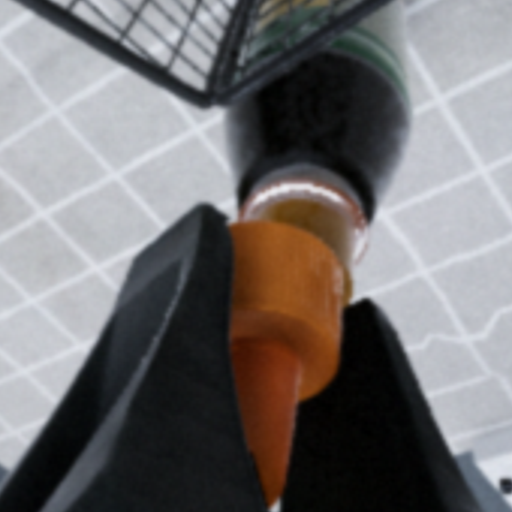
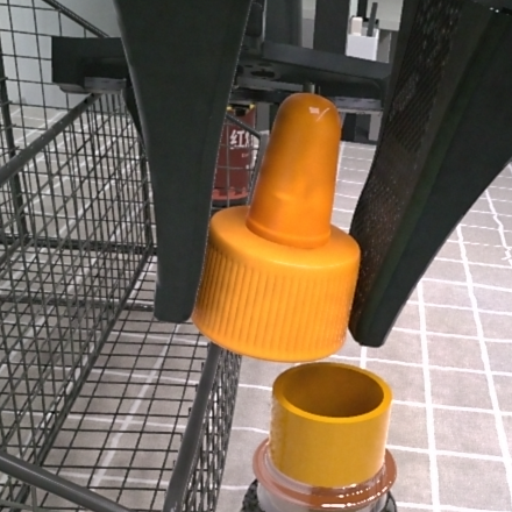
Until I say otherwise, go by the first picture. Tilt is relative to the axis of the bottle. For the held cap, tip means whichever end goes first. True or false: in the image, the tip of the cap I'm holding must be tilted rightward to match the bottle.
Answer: True
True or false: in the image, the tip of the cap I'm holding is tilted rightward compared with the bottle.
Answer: False
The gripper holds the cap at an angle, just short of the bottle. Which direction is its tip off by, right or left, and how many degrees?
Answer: Left, 4 degrees
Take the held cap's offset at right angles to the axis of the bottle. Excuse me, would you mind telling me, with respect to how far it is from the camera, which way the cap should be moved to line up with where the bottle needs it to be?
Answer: Farther from the camera
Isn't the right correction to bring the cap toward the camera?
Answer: No
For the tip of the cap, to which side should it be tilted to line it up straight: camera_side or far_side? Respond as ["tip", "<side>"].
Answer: ["tip", "far_side"]
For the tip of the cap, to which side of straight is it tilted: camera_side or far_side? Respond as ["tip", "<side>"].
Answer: ["tip", "camera_side"]
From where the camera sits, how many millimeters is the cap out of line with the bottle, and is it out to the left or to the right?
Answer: 7.2 mm, to the left
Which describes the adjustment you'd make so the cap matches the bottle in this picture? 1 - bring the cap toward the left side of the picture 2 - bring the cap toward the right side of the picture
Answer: 2
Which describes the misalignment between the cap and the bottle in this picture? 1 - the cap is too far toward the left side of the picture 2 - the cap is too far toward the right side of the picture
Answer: 1
